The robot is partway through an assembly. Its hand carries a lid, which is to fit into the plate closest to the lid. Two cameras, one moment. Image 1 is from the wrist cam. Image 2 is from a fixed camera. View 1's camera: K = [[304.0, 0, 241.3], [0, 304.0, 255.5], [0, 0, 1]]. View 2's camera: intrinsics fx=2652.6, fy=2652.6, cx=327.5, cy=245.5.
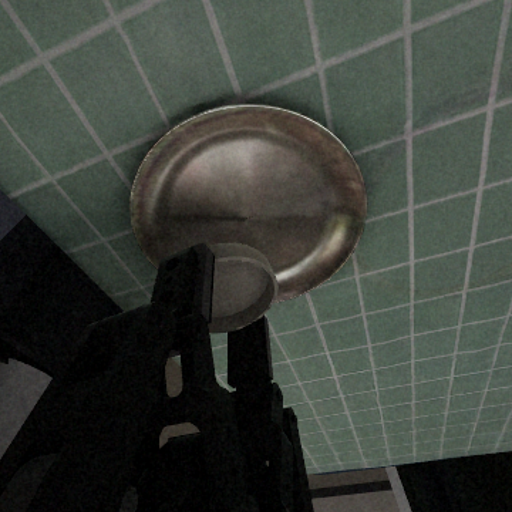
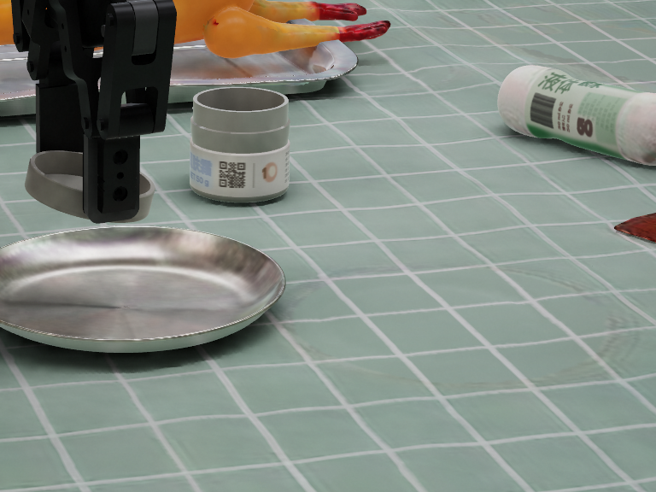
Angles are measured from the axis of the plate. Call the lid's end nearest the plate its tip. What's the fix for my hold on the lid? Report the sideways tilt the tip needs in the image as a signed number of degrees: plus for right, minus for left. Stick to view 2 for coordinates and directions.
13°

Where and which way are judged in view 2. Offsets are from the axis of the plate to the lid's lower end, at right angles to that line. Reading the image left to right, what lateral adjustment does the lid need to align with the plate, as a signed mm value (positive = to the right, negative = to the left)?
+14.0 mm

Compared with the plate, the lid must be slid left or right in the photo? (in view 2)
Right

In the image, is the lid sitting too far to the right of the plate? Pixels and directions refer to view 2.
No

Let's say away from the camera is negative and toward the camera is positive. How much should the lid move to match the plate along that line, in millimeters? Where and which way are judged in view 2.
-4.7 mm

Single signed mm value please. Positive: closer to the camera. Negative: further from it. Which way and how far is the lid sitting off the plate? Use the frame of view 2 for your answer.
4.7
